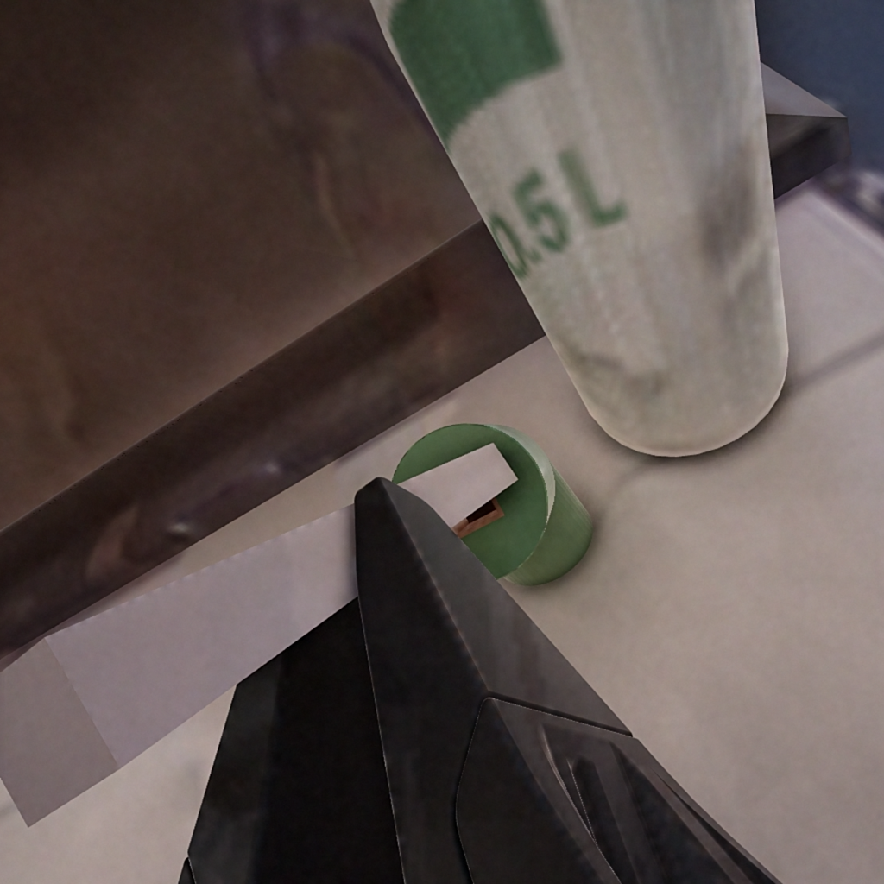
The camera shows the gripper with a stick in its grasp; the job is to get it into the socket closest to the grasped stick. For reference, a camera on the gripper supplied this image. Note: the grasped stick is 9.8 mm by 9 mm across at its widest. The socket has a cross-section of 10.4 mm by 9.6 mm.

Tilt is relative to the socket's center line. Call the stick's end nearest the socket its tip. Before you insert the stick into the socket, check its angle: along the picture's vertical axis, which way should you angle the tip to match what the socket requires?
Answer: Down
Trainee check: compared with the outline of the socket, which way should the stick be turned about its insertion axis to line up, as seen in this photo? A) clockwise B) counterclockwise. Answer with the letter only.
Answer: A
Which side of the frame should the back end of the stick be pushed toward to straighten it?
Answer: Right
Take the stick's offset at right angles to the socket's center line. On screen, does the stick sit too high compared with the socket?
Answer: Yes
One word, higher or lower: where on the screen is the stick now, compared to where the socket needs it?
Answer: higher
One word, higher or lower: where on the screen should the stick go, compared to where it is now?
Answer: lower
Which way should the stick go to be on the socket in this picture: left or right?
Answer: left
